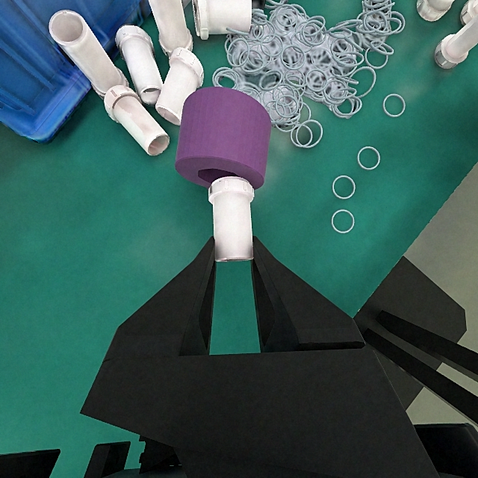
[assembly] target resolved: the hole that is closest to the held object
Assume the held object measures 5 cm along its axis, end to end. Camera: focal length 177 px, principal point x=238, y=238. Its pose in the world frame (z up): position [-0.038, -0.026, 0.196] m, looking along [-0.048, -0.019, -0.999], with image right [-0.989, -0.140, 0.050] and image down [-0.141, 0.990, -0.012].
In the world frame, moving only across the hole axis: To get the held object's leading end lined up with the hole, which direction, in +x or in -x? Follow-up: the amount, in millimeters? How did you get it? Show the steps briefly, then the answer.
Move right ≈ -7.4 mm, along [-1.00, -0.01, -0.07]
Move away from the camera ≈ 0.5 mm, along [0.07, 0.00, -1.00]
x: -7.4 × -1.0 + 0.5 × 0.07 = 7.4 mm
Final answer: 7.4 mm +x

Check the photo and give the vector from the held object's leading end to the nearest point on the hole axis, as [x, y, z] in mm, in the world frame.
[7.4, 0.1, 0.0]

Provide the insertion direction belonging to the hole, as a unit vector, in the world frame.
[0.01, -1.00, 0.00]

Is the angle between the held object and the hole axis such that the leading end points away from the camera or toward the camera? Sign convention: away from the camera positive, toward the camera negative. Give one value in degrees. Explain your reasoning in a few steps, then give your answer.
If it were straight, the held object would be seen about 73° from end-on
It's seen about 63° from end-on
Its rear end leans 73 - 63 = 10° toward the camera, so its leading end points away from the camera
Final answer: 10

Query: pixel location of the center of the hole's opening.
x=220, y=178

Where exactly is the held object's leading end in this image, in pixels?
x=230, y=186

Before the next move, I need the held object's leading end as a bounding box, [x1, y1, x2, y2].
[210, 175, 249, 194]

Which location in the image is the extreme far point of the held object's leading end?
x=229, y=194

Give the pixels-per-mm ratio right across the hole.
1.5

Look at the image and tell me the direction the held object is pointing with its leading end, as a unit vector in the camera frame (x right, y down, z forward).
[-0.06, -0.98, 0.18]

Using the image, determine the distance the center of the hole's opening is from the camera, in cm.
12.8 cm

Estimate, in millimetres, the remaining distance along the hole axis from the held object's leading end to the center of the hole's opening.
4.1 mm

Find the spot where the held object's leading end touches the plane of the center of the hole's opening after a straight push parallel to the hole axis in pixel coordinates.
x=231, y=180

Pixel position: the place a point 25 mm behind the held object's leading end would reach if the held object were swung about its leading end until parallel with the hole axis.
x=225, y=222

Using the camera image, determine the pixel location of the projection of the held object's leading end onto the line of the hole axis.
x=219, y=184

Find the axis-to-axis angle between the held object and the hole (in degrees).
14
